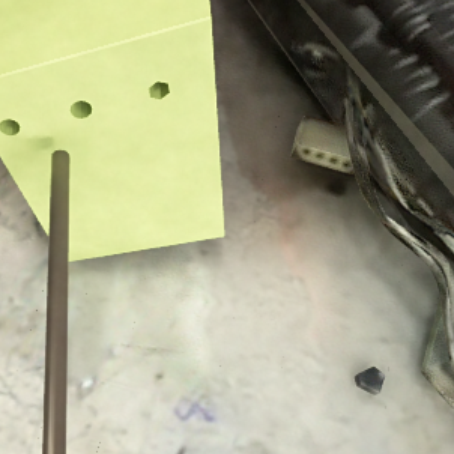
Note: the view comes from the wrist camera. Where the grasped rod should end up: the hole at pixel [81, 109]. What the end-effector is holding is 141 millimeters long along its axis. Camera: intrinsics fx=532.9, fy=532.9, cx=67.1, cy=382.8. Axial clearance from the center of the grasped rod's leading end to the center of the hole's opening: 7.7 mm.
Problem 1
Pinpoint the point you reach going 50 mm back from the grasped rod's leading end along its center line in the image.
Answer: (57, 305)
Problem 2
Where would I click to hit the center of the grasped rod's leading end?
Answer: (60, 157)
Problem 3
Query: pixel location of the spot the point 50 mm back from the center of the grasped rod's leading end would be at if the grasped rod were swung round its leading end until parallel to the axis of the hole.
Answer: (58, 312)
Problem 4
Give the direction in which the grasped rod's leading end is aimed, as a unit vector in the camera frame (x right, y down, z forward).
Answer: [0.01, -0.92, 0.38]
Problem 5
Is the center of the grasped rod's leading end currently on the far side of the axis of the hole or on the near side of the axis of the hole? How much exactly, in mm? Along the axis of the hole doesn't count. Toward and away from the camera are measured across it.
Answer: Far side, 10 mm
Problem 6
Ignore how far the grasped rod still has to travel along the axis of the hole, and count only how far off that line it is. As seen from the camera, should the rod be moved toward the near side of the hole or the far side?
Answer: near
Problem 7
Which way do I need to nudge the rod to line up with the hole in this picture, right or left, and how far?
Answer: Right, 6 mm
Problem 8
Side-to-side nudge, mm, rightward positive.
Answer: 6 mm
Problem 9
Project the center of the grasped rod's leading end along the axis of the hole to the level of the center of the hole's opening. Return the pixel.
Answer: (60, 135)
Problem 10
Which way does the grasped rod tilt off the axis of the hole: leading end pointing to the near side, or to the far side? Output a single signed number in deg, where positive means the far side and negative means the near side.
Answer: +4.1
